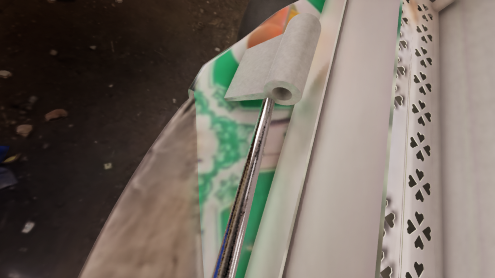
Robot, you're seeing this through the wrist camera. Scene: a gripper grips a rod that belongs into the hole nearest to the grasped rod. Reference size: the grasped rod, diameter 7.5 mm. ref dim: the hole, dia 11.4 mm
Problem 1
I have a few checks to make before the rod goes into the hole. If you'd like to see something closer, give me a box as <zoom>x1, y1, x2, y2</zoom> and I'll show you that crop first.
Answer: <zoom>200, 70, 300, 170</zoom>
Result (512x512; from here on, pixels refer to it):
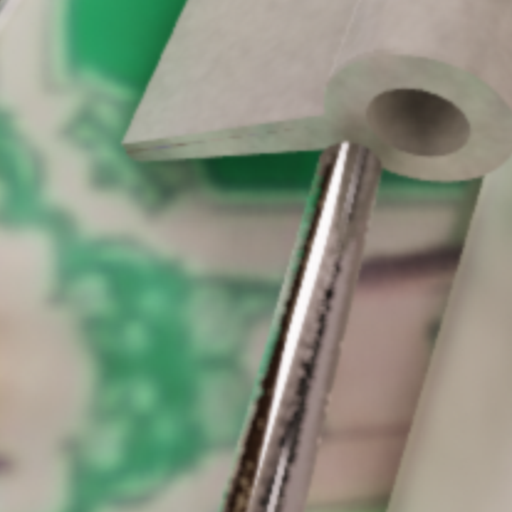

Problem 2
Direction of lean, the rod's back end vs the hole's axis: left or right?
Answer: Right

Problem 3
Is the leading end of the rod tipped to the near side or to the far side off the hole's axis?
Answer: Far side

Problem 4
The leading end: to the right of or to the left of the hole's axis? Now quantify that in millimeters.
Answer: 5.5 mm left

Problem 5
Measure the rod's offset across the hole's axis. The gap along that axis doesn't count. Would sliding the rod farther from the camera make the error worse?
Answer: Yes

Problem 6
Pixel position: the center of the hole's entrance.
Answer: x=417, y=124

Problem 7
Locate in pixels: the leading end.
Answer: x=350, y=166

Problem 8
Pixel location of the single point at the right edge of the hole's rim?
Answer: x=468, y=140

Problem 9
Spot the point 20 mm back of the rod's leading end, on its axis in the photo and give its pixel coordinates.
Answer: x=315, y=302

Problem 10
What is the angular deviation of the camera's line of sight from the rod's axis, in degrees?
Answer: 45

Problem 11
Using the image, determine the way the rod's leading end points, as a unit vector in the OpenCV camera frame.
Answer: [0.25, -0.83, 0.50]

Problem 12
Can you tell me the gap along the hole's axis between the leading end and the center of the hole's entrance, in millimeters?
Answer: 2.5

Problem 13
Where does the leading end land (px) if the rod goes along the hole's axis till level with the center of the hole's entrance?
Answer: x=356, y=149

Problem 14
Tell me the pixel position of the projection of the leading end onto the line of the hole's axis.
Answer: x=410, y=143
